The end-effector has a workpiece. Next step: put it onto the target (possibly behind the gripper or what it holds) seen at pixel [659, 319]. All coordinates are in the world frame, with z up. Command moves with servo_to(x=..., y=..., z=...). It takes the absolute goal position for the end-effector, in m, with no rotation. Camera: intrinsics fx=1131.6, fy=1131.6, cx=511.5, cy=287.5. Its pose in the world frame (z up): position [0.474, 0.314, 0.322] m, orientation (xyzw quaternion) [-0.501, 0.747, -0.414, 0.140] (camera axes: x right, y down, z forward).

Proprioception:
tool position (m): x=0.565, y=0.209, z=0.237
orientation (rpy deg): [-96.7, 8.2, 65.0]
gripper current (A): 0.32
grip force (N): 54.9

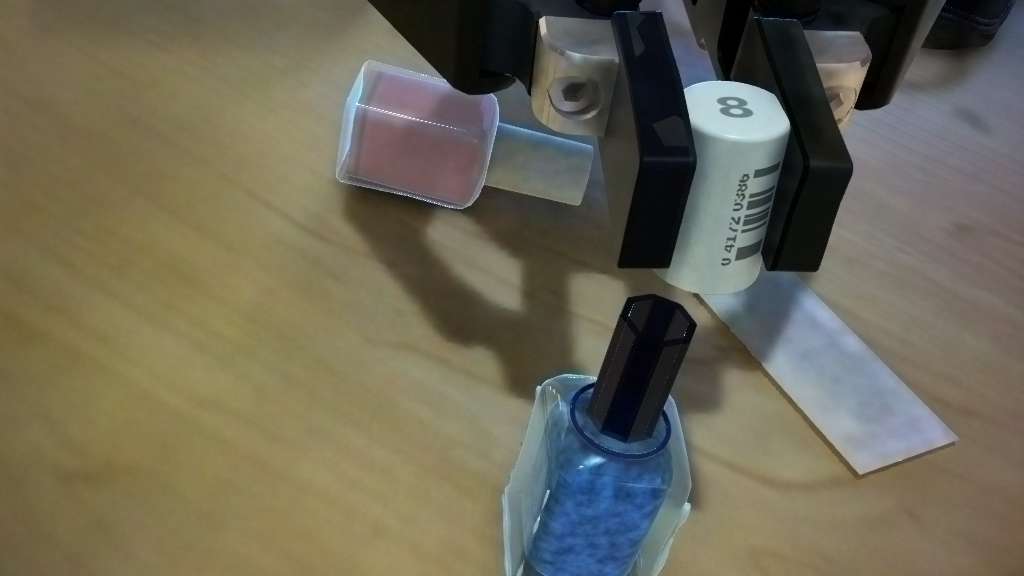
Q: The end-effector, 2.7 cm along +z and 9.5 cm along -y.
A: servo_to(x=0.565, y=0.114, z=0.264)
